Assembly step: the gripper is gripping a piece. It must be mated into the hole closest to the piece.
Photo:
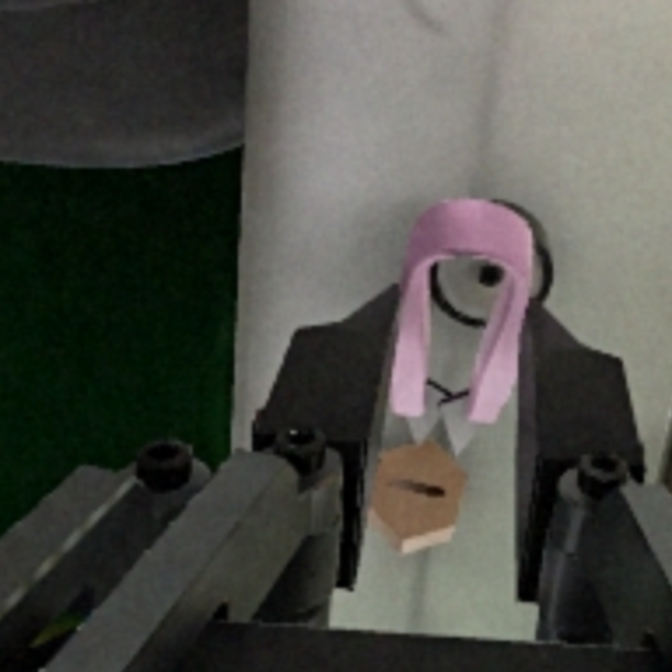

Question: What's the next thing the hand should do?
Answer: Shift the piece 3 mm left and 1 mm away from the camera. Then push it straight in.
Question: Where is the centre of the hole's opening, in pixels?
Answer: (417, 487)
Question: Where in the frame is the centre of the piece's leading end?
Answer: (437, 448)
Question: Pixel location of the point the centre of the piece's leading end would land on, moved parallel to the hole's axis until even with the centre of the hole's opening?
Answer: (427, 491)
